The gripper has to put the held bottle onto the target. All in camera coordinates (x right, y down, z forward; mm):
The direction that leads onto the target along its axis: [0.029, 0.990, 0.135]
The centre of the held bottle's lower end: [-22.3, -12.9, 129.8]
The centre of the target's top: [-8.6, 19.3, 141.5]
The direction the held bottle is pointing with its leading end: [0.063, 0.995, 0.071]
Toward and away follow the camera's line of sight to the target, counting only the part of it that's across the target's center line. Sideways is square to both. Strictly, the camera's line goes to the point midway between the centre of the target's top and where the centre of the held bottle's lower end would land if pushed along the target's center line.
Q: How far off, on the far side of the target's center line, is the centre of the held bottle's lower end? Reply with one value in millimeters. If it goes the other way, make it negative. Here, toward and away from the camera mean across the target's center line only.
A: -5.7

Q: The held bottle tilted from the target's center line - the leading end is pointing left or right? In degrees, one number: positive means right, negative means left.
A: 1.5

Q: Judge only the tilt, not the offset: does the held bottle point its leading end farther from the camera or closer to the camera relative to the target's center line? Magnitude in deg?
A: Closer, 3.9 degrees

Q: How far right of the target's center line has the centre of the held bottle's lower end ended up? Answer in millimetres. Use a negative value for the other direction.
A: -13.4
